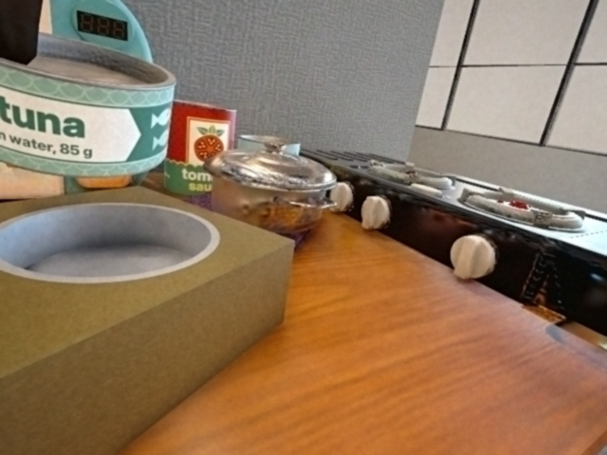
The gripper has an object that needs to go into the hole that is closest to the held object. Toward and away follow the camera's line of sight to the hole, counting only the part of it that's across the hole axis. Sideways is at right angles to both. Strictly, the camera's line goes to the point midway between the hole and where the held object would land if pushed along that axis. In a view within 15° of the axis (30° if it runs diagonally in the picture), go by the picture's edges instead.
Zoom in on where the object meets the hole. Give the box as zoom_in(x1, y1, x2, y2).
zoom_in(0, 0, 330, 330)
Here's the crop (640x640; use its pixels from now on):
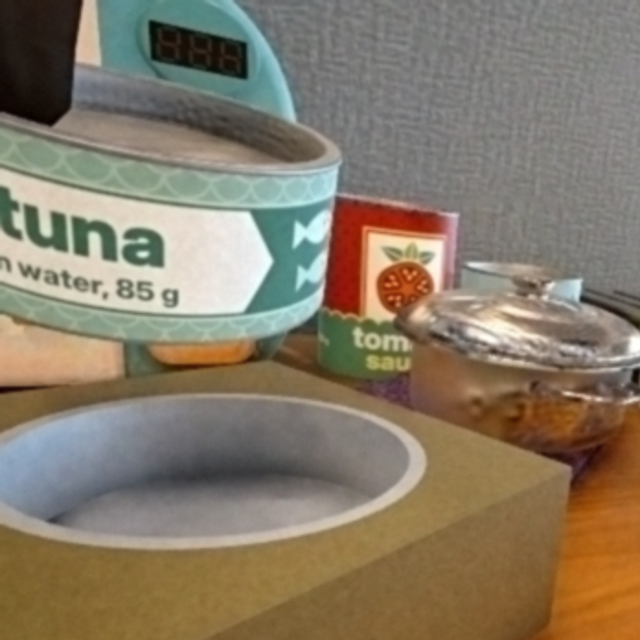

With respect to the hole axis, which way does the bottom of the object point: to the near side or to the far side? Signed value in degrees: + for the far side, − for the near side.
+13

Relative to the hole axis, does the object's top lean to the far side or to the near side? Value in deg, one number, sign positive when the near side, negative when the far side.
+13

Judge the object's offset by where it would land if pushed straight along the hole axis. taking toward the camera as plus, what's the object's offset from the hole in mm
-29.0 mm

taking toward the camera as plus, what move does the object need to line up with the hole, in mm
+29.0 mm

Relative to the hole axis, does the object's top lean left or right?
Right

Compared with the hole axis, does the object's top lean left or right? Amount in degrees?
Right, 3°
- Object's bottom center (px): (153, 274)
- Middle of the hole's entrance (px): (223, 451)
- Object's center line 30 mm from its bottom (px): (151, 118)
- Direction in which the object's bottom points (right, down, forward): [-0.29, 0.83, 0.47]
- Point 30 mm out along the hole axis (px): (218, 291)
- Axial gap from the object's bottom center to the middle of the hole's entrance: 27.8 mm
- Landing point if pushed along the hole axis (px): (161, 405)
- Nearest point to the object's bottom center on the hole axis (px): (218, 304)
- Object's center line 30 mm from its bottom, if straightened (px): (143, 113)
